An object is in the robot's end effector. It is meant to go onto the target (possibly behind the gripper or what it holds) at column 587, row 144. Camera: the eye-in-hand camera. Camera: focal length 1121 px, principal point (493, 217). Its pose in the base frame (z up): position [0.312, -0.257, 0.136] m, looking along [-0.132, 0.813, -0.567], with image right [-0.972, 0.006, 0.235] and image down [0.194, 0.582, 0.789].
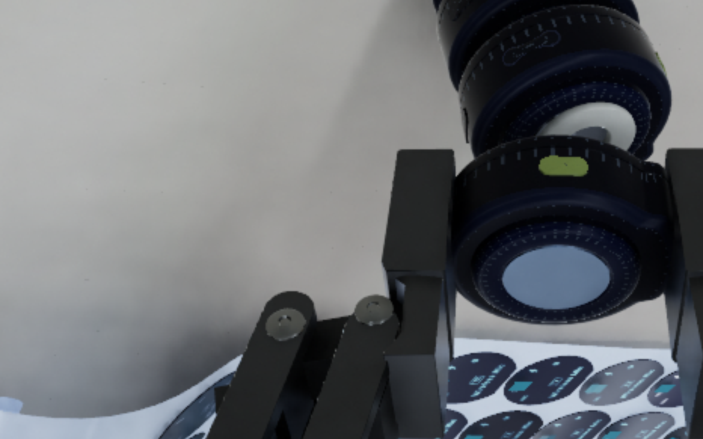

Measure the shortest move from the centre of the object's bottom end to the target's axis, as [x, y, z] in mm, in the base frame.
[-5.9, -2.5, 0.0]
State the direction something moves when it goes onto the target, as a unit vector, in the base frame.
[0.00, 0.00, -1.00]
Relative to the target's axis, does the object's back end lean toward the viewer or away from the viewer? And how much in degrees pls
toward, 7°
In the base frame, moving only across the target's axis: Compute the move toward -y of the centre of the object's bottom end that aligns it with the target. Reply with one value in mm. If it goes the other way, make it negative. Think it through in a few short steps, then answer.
Move to the right ≈ 6.3 mm, along [-0.97, -0.26, 0.00]
Move away from the viewer ≈ -0.9 mm, along [-0.26, 0.97, 0.00]
y: 6.3 × -0.26 + -0.9 × 0.97 = -2.5 mm
=> 2.5
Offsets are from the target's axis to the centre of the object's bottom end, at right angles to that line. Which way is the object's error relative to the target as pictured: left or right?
Left
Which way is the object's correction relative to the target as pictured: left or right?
Right
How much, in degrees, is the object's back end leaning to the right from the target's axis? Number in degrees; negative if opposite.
-13
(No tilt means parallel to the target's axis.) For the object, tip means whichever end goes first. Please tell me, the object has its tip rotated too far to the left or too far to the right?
Too far to the right.
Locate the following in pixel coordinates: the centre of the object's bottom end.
(560, 205)
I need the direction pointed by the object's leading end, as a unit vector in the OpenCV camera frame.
[0.01, -0.78, 0.62]
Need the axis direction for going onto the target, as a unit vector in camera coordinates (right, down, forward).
[-0.23, -0.79, 0.57]
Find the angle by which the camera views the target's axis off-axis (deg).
53°
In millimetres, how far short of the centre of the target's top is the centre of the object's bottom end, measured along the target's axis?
7.5 mm
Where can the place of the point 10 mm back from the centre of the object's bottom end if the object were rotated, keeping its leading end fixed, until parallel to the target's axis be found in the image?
(581, 266)
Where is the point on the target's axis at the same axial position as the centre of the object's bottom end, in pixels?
(603, 186)
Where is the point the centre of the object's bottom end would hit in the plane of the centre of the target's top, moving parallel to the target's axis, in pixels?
(546, 163)
